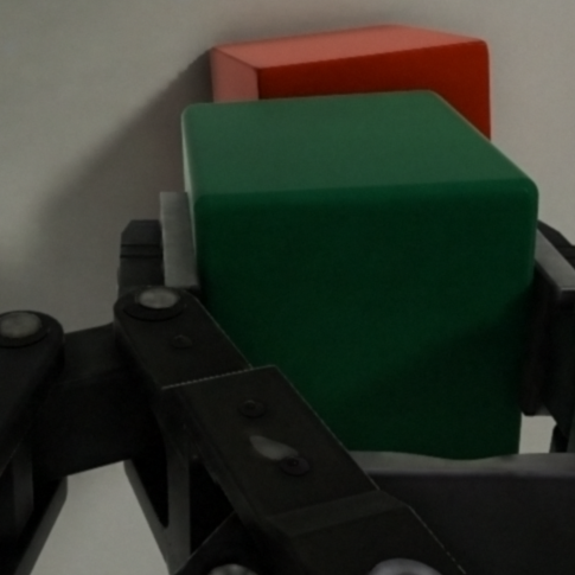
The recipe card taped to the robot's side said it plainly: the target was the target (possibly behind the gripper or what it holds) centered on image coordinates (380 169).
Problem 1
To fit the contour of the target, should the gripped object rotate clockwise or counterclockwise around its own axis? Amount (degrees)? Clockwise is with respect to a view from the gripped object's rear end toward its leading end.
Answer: 2 degrees counterclockwise

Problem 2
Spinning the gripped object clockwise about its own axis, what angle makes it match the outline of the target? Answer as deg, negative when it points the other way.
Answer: -2

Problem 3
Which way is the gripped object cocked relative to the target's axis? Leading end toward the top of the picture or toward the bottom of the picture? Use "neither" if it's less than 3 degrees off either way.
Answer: up

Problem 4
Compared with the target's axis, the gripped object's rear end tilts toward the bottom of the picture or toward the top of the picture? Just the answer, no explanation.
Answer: down

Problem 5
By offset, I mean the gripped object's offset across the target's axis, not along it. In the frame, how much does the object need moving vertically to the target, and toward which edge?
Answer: 7.6 mm, toward the top edge

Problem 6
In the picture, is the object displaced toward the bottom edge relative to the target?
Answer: Yes

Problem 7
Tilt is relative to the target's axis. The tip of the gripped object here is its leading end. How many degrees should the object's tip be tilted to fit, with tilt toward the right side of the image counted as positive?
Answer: -7°
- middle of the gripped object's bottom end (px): x=307, y=214
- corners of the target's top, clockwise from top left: x=256, y=67, x=491, y=39, x=496, y=263, x=273, y=294
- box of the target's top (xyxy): [256, 39, 496, 294]
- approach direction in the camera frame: [-0.08, -0.19, 0.98]
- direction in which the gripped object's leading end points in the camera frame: [0.05, -0.31, 0.95]
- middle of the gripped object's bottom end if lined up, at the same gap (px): x=391, y=176
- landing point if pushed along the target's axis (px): x=299, y=206
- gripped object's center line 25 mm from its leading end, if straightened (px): x=350, y=254
